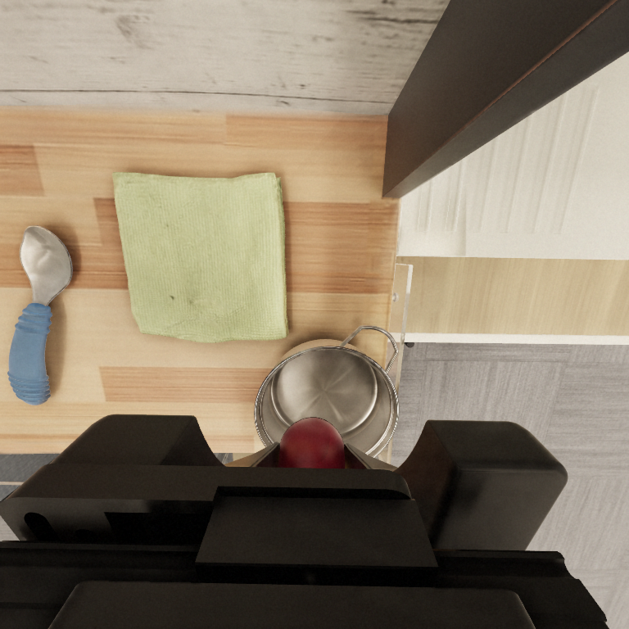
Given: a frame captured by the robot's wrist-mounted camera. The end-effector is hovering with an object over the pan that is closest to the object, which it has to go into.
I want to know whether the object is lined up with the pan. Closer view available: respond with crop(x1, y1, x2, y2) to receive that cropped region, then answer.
crop(190, 270, 460, 540)
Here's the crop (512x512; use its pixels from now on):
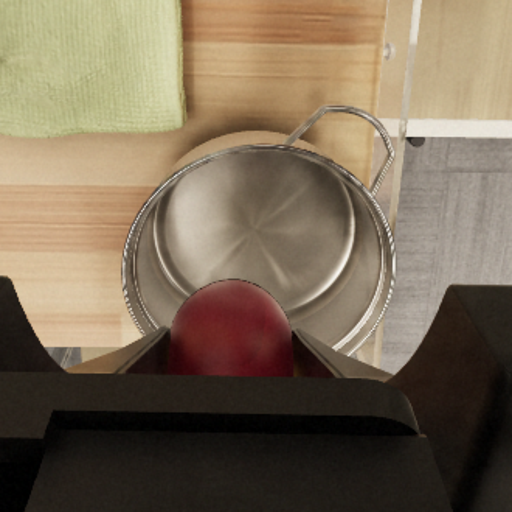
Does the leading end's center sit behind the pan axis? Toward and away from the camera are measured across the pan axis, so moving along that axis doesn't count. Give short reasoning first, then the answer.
Leading end at [230, 340], pan at [259, 276]
Gap along the axis ≈ 11.5 mm
Pushed straight in, it lands at [230, 316]
Its miss has a component of 38.7 px away from the viewer
Scale that way ≈ 2.4 px/mm
Offset = 38.7 / 2.4 = 16.1 mm
Answer: Yes
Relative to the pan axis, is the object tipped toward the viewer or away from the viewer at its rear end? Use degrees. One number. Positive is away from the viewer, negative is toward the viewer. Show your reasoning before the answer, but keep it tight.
Leading end at [230, 340]
10 mm back along its center line: [229, 358]
If it were straight, that would be at [230, 365]
The difference has a component of 6.0 px toward the viewer
At about 2.61 px/mm, that's 6.0 / 2.61 = 2.3 mm
Its rear end leans asin(2.3 / 10) = 13° that way, so its leading end points away from the viewer
Answer: -13
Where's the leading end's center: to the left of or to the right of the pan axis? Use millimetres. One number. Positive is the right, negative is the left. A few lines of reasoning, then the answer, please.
Leading end at [230, 340], pan at [259, 276]
Gap along the axis ≈ 11.5 mm
Pushed straight in, it lands at [230, 316]
Its miss has a component of 31.1 px to the left
Scale that way ≈ 2.78 px/mm
Offset = 31.1 / 2.78 = 11.2 mm
Answer: -11.2
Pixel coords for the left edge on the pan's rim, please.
[124, 282]
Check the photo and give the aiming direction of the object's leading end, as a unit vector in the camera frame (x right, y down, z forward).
[0.00, -0.01, 1.00]
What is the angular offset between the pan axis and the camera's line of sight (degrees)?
36 degrees
